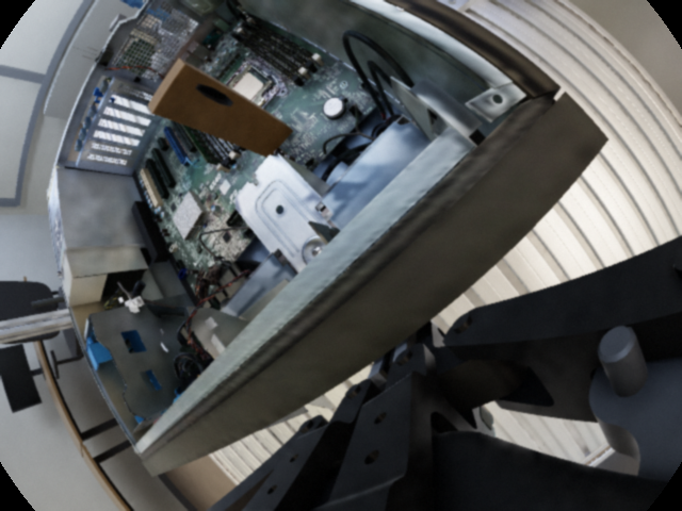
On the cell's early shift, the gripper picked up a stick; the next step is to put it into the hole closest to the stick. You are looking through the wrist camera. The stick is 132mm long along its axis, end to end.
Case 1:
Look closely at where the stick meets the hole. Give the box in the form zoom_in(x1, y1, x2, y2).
zoom_in(130, 0, 400, 270)
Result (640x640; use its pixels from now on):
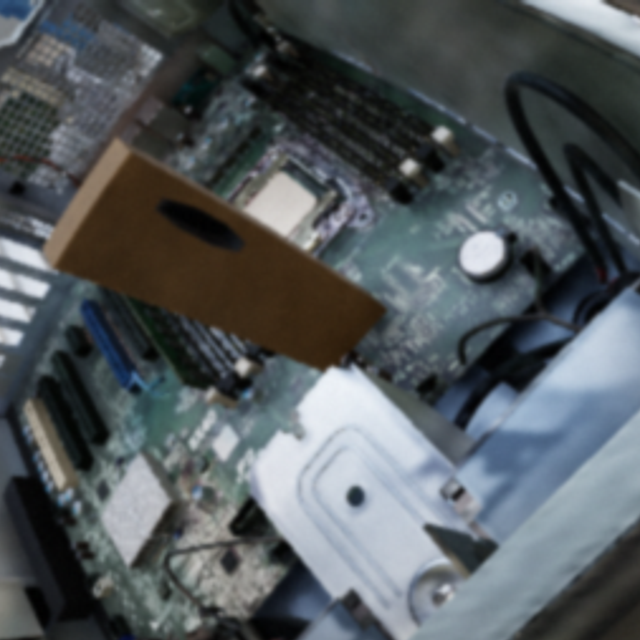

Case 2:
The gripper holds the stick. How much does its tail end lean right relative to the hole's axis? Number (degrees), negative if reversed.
-1.3

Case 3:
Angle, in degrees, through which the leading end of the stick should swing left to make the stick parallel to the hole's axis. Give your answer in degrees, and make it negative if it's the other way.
+1.3

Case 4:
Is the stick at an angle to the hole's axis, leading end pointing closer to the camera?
no
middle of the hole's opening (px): [203, 226]
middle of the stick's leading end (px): [461, 534]
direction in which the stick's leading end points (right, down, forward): [-0.61, -0.74, 0.29]
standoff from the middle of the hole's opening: 130.7 mm
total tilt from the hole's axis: 6.3°
